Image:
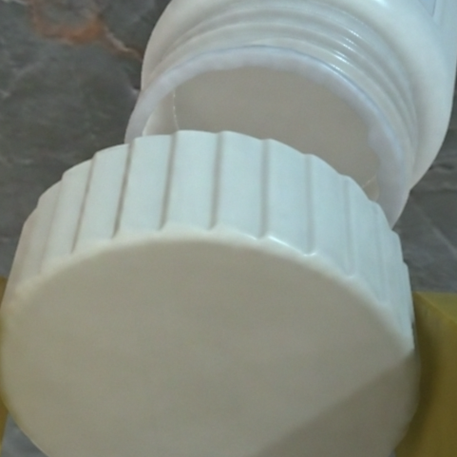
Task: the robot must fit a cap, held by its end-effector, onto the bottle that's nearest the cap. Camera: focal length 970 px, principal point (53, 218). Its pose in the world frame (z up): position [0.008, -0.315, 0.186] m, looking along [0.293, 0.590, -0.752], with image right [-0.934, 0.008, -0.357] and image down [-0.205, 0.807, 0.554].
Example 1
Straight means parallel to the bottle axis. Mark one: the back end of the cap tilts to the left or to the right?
right
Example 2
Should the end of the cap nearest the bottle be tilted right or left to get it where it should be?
right
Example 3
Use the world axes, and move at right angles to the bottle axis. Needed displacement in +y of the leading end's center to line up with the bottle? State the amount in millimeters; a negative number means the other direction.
0.3
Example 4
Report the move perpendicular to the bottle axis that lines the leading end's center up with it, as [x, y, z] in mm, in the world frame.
[-0.8, 0.3, 0.0]
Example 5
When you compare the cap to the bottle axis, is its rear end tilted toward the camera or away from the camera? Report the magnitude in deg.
away, 1 degree
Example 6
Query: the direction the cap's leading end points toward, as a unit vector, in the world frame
[0.19, -0.06, -0.98]
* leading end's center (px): (204, 289)
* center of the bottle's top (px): (255, 179)
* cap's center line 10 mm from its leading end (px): (199, 356)
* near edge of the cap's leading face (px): (264, 136)
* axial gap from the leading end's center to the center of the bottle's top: 23.6 mm
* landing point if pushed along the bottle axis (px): (249, 176)
